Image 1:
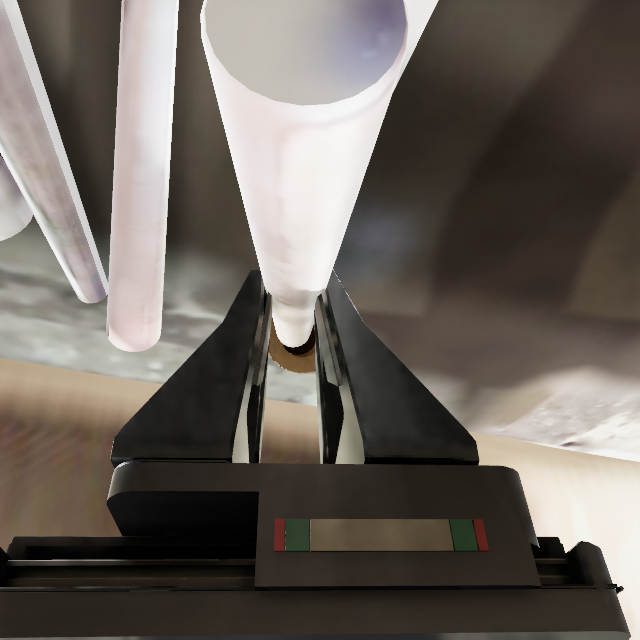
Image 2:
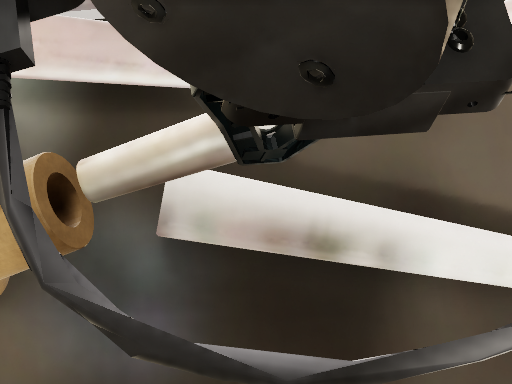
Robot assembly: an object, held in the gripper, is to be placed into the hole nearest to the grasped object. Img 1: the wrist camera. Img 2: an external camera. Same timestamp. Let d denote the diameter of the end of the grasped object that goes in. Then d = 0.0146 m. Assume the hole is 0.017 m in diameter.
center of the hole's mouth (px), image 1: x=302, y=335
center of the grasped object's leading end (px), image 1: x=293, y=331
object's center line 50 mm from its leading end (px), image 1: x=294, y=295
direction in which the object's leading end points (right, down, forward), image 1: [-0.05, 0.23, 0.97]
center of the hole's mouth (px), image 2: x=64, y=199
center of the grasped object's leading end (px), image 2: x=85, y=182
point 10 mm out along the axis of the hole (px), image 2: x=92, y=188
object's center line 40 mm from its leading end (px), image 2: x=212, y=139
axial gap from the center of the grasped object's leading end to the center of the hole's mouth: 7 mm
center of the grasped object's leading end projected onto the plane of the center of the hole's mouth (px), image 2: x=66, y=189
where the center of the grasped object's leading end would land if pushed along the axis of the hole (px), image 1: x=292, y=331
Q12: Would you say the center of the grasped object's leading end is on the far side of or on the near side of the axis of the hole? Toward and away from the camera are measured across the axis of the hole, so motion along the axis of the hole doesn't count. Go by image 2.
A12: far side
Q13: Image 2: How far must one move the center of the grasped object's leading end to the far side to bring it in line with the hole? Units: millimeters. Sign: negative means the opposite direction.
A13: -4
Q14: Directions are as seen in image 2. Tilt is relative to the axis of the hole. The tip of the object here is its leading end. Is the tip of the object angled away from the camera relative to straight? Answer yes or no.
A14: no
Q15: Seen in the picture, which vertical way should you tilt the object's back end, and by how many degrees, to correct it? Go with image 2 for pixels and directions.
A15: Up, 4°
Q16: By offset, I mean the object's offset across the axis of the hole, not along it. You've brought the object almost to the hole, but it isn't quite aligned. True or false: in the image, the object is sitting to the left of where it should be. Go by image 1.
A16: True
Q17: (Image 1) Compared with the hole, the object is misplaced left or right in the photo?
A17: Left
